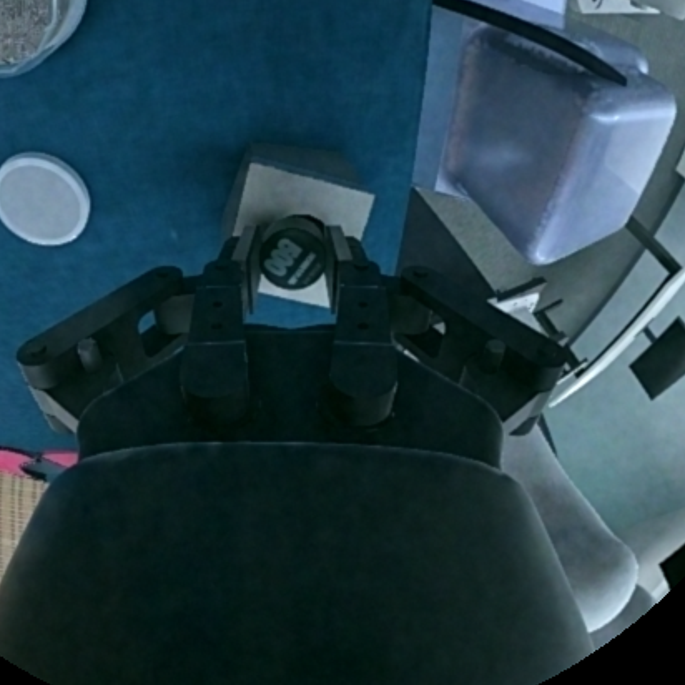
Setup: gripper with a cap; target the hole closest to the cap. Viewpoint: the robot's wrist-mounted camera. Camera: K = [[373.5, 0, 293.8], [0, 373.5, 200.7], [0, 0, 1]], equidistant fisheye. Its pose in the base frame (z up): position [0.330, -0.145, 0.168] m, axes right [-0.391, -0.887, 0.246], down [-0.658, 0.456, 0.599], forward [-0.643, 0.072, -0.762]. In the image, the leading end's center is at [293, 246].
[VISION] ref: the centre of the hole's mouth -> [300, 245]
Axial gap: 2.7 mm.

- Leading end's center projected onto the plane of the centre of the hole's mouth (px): [292, 244]
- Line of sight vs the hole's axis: 19°

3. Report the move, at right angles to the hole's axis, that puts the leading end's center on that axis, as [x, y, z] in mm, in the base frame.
[-1.6, -2.9, 0.9]

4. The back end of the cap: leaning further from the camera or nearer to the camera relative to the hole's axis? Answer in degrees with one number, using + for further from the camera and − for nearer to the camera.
4

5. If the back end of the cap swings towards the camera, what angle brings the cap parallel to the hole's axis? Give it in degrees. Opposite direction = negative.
4

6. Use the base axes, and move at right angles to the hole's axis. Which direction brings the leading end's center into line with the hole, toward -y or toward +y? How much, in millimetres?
-y, 2.9 mm

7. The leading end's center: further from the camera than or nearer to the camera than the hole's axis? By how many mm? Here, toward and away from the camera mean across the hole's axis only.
Nearer, 0.6 mm
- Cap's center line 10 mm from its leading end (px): [292, 255]
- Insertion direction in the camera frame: [-0.03, -0.21, 0.98]

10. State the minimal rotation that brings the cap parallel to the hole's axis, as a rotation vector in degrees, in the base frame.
[3, 2, -2]
